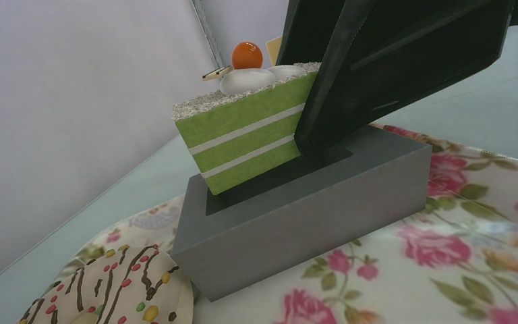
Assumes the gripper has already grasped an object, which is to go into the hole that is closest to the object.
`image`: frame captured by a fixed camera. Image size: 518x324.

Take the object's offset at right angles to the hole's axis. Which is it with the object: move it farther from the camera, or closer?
Move it closer to the camera, 5 mm.
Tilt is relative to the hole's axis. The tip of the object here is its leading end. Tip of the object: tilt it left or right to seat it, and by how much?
Right by 4°
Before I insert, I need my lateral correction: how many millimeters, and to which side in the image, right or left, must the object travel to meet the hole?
1 mm, left
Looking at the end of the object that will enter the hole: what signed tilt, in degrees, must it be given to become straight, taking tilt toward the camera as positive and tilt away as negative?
4°
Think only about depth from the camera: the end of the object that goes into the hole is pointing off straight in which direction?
Away from the camera
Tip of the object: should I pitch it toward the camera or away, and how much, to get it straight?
Toward, 4°
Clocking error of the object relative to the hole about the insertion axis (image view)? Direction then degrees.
CCW 10 deg
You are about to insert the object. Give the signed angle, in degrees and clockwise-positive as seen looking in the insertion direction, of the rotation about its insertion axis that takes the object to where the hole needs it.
+10°
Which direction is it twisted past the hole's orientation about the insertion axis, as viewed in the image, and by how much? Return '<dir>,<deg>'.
counterclockwise,10
